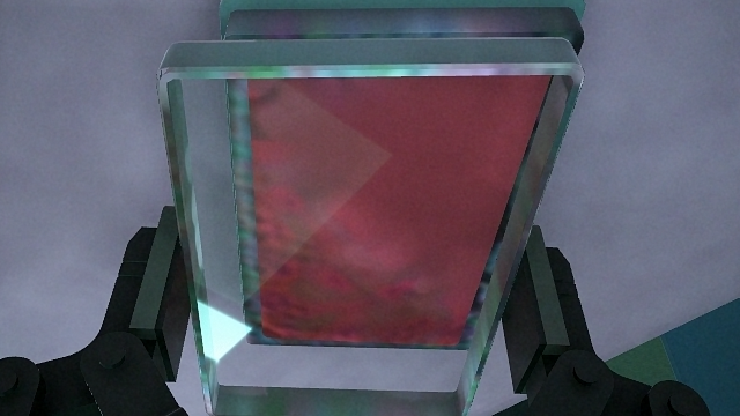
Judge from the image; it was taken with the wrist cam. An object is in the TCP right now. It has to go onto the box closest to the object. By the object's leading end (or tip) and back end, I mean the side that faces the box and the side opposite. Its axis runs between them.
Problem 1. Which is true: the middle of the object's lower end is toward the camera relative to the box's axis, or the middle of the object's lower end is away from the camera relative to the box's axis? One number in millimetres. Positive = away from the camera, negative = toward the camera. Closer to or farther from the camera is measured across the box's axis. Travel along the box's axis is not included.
-1.3

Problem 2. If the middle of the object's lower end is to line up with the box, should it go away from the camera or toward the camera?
Away

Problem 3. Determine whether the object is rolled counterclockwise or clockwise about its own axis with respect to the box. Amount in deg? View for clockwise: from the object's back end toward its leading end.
0°

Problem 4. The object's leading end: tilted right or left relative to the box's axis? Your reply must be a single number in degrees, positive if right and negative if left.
0

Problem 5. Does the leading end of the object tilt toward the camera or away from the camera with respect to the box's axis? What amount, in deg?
Away, 4°

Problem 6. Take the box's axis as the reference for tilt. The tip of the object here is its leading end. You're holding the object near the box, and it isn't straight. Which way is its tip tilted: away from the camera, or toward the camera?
away

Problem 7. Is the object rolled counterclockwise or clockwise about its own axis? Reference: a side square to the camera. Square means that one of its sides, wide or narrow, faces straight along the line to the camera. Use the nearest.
Clockwise

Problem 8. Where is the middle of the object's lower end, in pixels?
[349, 256]

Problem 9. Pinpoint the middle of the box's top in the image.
[376, 227]

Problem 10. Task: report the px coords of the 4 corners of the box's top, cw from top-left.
[212, 14], [587, 37], [470, 351], [246, 346]

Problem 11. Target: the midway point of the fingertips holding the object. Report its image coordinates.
[352, 227]

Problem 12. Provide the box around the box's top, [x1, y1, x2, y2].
[212, 14, 587, 351]

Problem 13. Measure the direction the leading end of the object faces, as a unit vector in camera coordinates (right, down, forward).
[-0.02, -0.68, 0.74]

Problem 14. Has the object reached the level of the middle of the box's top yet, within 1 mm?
No

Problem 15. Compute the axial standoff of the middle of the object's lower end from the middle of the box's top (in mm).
10.7 mm

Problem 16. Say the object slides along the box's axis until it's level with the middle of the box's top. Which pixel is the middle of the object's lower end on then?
[349, 225]
